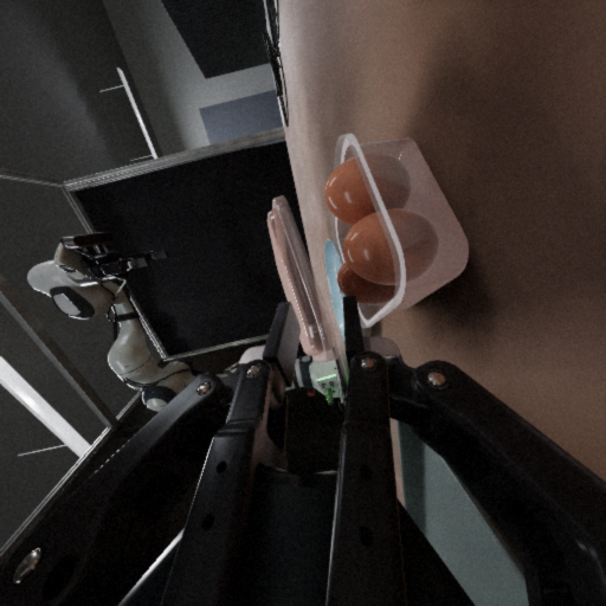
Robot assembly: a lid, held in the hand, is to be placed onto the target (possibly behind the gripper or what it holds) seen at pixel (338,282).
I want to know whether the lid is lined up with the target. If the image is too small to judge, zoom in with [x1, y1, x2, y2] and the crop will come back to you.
[210, 180, 440, 410]
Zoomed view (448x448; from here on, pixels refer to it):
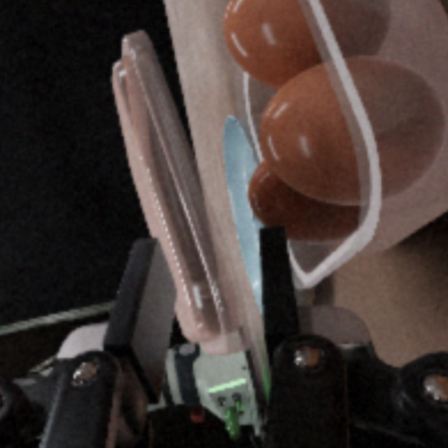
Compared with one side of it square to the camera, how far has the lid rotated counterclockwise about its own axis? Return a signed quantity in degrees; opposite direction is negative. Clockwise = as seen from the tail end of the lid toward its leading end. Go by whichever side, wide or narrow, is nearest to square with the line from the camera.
18
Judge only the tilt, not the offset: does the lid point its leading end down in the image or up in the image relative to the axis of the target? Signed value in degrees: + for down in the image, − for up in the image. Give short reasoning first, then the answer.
Leading end at (184, 215)
10 mm back along its center line: (158, 222)
If it were straight, that would be at (158, 220)
The difference has a component of 1.8 px down in the image
At about 2.67 px/mm, that's 1.8 / 2.67 = 0.7 mm
Its tail end leans asin(0.7 / 10) = 4° that way, so its leading end points up in the image
Answer: -4
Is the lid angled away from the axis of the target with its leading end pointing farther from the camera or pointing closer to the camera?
farther
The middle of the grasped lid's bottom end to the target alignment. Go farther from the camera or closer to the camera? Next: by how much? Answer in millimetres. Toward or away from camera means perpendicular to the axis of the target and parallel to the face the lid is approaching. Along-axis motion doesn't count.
Hard to tell from this view: probably between 1.0 mm closer and 21.0 mm farther. A closer look or another angle would help.
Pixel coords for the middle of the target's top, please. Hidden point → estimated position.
(250, 200)
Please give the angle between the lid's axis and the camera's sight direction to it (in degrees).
82°
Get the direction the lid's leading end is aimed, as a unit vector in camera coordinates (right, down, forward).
[0.95, -0.29, 0.11]
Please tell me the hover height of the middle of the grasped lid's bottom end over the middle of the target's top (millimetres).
26.1 mm
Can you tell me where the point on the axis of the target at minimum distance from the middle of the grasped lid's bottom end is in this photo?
(184, 215)
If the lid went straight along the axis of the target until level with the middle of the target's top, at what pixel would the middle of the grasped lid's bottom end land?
(251, 199)
